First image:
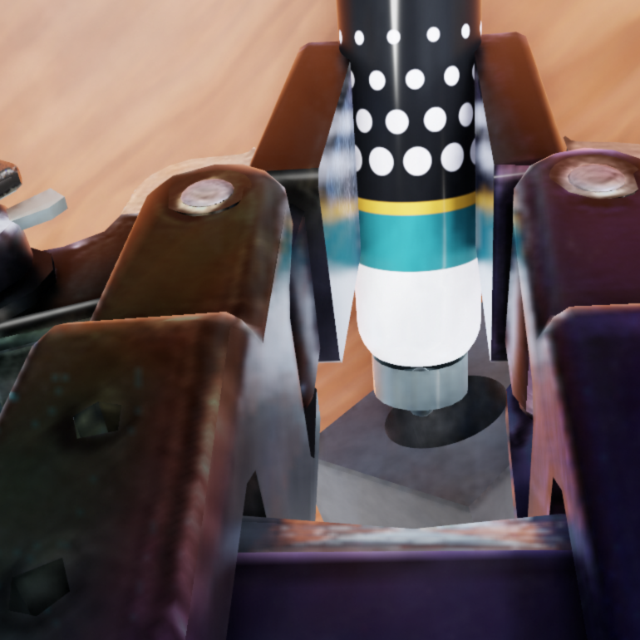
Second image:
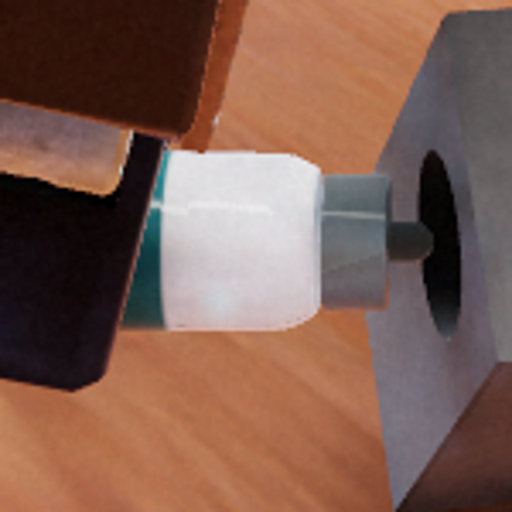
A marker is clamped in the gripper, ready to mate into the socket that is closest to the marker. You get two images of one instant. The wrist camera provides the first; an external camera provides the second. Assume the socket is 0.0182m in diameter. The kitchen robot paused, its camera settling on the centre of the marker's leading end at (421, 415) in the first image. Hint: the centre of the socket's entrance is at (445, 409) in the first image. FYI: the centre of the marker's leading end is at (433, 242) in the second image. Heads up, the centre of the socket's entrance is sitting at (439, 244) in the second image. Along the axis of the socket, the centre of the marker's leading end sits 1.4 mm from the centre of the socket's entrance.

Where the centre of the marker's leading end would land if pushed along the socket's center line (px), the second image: (447, 240)

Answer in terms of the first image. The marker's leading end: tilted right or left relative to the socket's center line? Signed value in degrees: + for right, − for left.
-15

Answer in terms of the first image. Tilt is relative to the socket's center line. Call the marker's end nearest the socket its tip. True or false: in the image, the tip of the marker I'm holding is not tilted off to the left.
False
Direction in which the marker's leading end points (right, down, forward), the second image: [1.00, 0.01, 0.08]

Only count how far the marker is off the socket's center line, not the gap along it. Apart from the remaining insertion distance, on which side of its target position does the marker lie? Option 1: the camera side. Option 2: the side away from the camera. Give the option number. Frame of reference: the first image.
1

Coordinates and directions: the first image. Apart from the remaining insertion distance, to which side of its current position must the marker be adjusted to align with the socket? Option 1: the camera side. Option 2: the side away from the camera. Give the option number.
2
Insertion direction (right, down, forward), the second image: [0.94, -0.06, 0.34]

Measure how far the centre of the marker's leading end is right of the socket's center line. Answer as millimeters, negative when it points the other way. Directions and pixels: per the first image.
-3

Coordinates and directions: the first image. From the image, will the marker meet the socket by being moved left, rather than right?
No
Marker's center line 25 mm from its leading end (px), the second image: (165, 241)
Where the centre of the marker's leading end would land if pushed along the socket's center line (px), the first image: (424, 423)
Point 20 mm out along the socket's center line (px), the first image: (403, 286)
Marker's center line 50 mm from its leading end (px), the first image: (409, 40)
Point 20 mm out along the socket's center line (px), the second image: (229, 264)

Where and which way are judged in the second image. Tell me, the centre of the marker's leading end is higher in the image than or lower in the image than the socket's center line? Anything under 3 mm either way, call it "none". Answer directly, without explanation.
none
